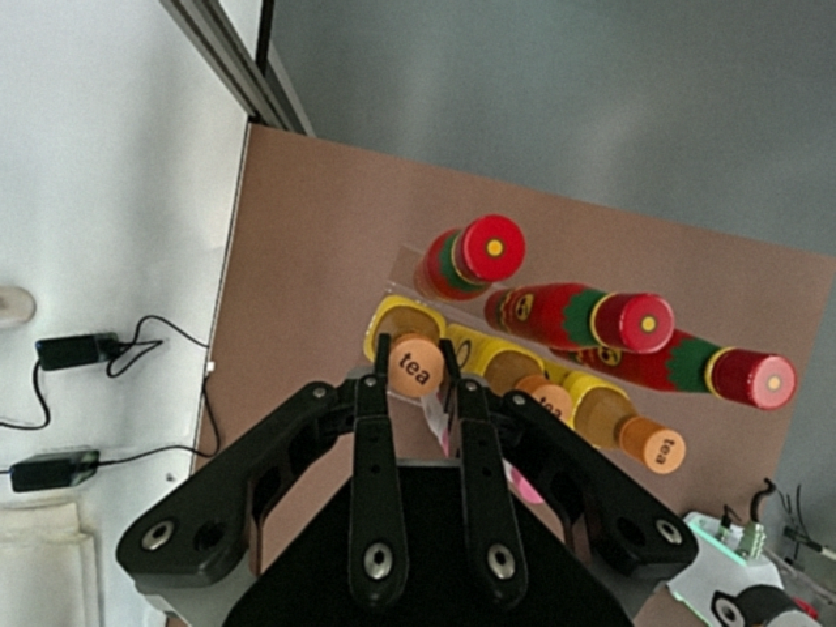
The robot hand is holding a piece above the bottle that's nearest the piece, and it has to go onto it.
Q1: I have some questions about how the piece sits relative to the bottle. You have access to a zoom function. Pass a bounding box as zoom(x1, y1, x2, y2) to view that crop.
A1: zoom(340, 290, 480, 430)
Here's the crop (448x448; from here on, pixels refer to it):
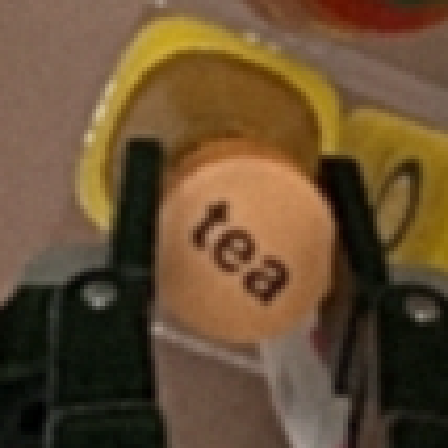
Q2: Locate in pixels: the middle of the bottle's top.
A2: (227, 197)
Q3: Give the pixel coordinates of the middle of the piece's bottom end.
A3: (236, 222)
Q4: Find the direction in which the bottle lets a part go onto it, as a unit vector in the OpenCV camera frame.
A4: [-0.10, -0.05, 0.99]
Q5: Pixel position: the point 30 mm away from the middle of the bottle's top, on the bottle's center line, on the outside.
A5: (241, 238)
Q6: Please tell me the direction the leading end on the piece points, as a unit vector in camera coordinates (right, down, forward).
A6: [-0.09, -0.04, 1.00]
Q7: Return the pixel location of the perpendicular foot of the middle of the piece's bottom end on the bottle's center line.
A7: (228, 200)
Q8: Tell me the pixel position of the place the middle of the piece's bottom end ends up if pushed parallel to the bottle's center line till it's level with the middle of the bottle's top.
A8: (235, 218)
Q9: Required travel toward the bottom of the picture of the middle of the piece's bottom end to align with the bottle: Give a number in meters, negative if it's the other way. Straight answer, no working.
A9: -0.0041
